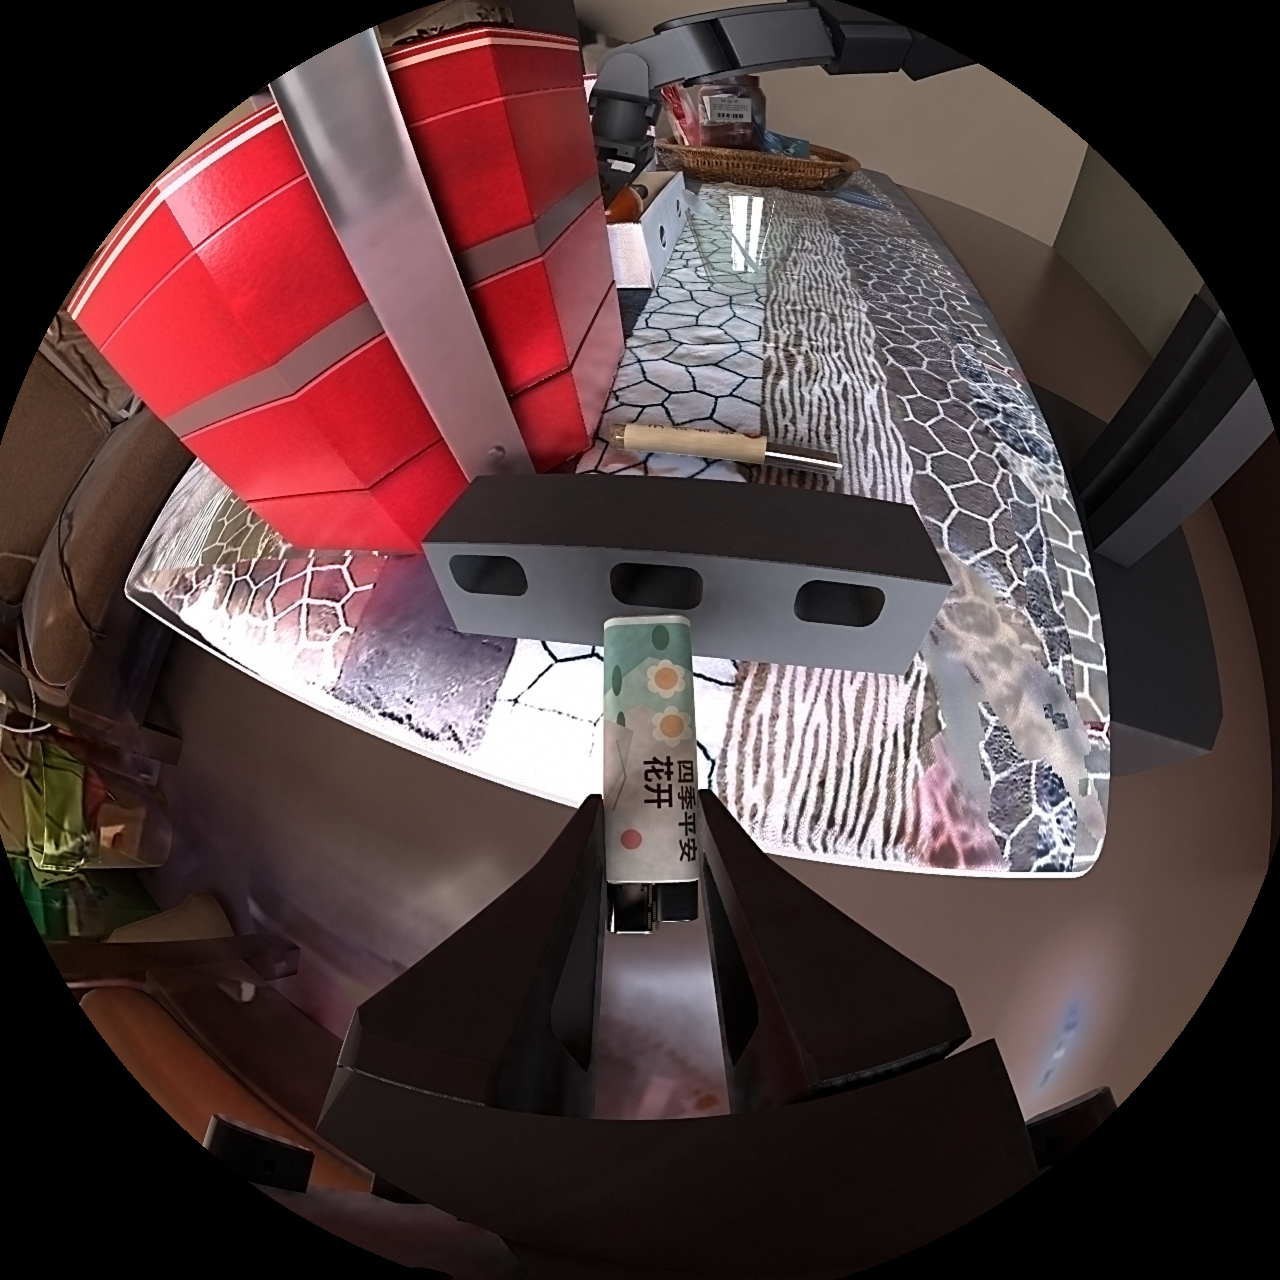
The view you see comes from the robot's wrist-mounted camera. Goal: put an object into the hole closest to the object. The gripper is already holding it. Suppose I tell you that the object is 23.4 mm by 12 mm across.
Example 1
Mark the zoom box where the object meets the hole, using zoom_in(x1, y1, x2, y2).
zoom_in(360, 560, 840, 1040)
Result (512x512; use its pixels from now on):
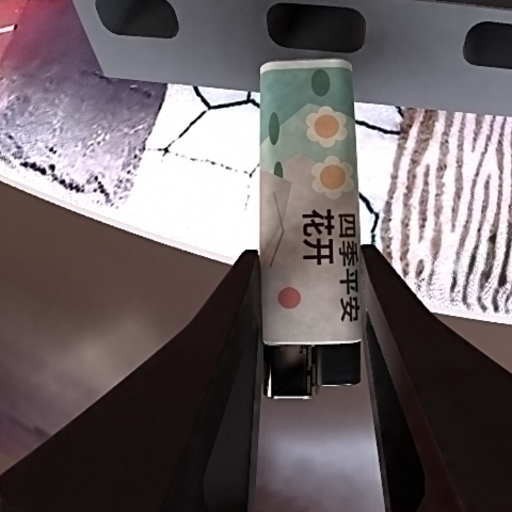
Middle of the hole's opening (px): (316, 28)
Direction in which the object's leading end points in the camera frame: [-0.02, -0.93, 0.36]
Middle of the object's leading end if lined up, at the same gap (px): (306, 74)

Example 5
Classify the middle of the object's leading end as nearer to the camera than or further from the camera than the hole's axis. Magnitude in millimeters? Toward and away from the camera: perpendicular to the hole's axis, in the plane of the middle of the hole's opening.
Nearer, 3 mm

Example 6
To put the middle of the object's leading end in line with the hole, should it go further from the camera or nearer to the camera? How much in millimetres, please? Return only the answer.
Further, 3 mm
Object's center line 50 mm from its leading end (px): (310, 267)

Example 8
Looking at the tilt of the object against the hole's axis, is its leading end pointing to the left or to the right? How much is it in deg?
Left, 12.7 deg

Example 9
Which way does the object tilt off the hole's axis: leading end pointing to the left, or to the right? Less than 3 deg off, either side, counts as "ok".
Left
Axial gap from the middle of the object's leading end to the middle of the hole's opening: 18 mm

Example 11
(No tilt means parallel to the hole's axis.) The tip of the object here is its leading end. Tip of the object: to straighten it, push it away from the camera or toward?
Away

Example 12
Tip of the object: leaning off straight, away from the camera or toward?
Toward
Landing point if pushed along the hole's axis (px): (316, 21)
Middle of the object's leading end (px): (306, 67)
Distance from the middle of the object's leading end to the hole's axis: 3 mm
